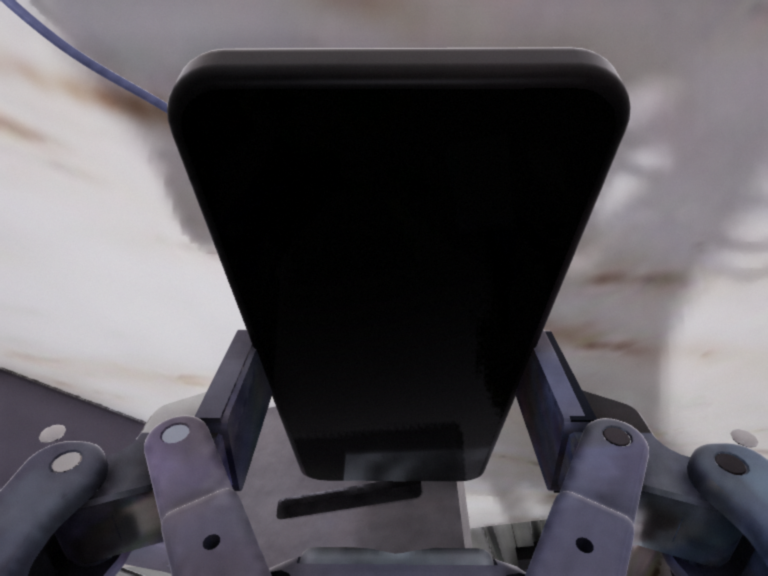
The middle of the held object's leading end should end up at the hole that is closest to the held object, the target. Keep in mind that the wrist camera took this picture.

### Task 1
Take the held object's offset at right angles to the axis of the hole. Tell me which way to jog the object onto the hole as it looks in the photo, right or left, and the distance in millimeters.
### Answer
Left, 32 millimeters

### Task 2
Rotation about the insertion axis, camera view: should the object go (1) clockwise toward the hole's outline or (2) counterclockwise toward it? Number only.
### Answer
2

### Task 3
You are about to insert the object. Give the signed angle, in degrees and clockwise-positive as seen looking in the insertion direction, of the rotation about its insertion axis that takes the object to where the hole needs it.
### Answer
-2°

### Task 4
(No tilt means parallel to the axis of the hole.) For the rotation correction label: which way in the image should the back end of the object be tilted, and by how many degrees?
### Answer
Left, 20°

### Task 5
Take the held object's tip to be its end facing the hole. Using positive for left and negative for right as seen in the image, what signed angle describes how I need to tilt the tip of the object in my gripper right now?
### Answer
-20°
